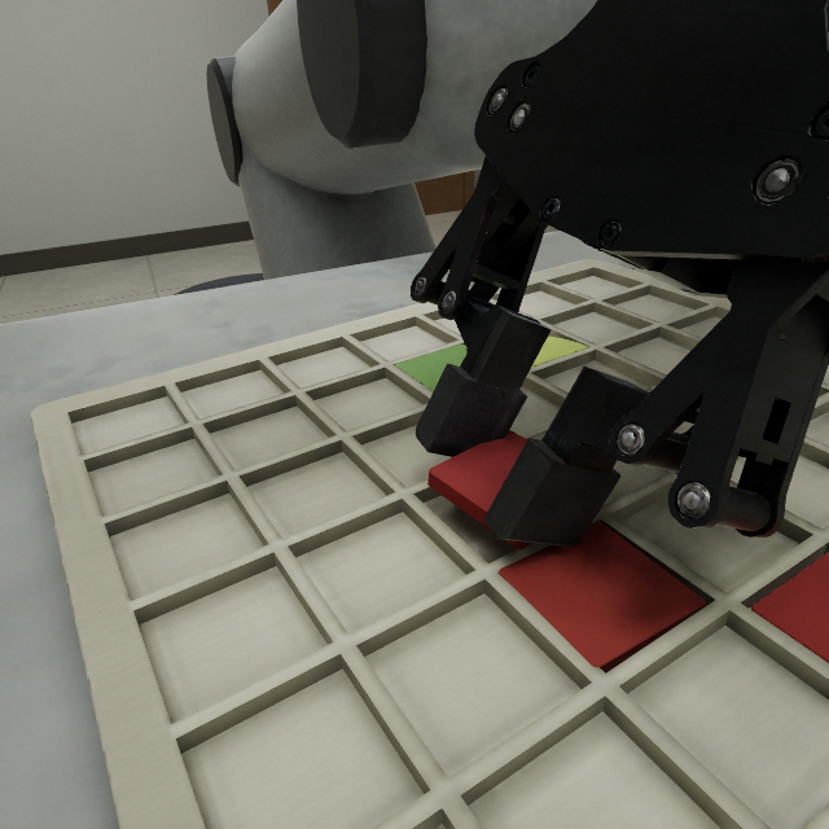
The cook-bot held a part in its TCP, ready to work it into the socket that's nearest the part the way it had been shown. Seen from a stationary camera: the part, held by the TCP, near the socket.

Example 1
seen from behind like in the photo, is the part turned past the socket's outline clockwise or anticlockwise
anticlockwise

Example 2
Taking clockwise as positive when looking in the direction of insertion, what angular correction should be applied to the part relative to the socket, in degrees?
9°

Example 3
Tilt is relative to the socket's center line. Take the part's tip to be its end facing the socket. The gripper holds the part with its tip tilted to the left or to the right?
The tip is tilted to the left.

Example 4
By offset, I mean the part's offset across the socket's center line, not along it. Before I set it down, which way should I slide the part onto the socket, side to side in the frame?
Left
